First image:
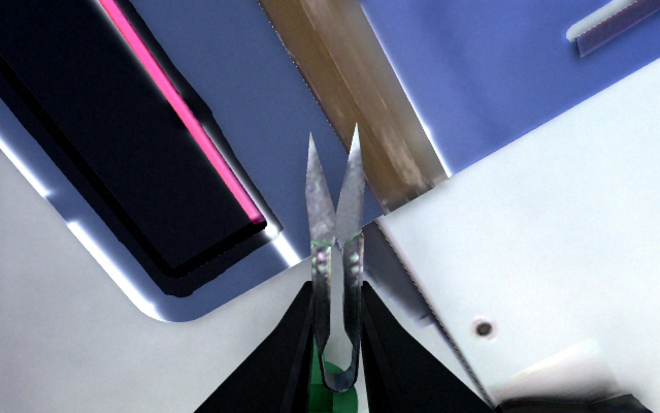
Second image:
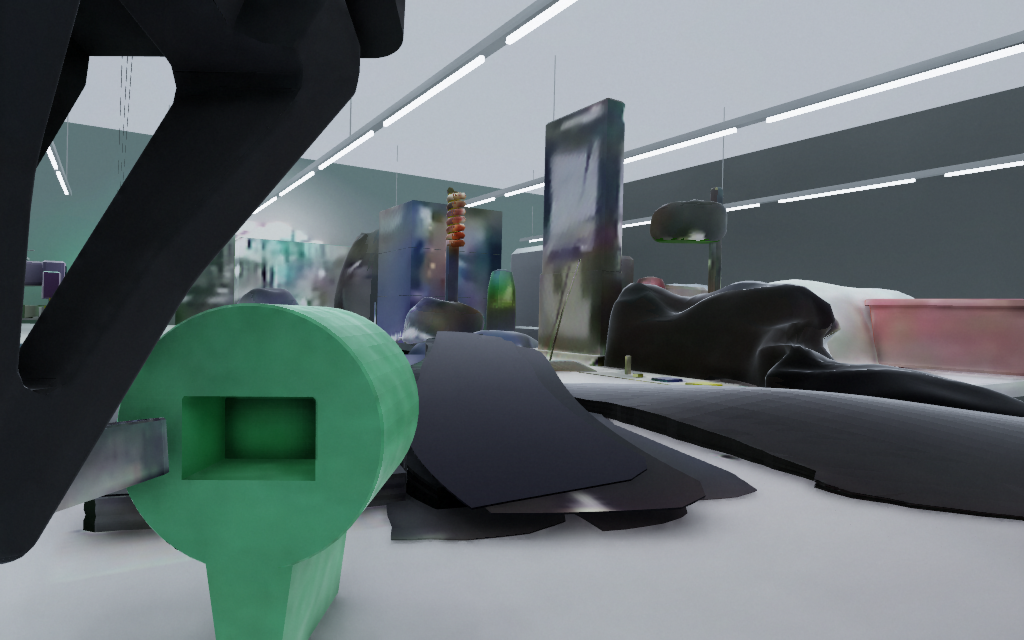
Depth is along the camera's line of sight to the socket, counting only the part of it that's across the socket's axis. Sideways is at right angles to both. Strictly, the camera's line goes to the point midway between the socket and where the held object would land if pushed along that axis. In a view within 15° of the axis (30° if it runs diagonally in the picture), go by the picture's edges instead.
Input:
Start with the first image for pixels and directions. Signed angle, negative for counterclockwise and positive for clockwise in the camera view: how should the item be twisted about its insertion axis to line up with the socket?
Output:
6°

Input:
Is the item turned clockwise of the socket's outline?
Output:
No.

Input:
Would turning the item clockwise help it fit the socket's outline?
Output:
Yes.

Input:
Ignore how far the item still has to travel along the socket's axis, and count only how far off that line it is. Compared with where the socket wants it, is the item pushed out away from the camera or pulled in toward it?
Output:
Pulled in

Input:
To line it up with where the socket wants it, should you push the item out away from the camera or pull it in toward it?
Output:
Push out

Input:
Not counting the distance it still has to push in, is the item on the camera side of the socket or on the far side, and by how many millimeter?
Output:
On the camera side, 0.7 mm.

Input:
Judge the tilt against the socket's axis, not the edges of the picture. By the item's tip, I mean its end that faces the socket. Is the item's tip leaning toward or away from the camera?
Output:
It's leaning away from the camera.

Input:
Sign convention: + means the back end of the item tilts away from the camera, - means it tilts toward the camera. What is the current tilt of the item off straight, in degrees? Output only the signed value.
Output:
-5

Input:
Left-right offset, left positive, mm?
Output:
-13.7 mm

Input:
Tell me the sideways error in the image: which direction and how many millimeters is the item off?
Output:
Right, 13.7 mm

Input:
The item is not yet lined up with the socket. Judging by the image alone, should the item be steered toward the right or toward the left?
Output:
Toward the left
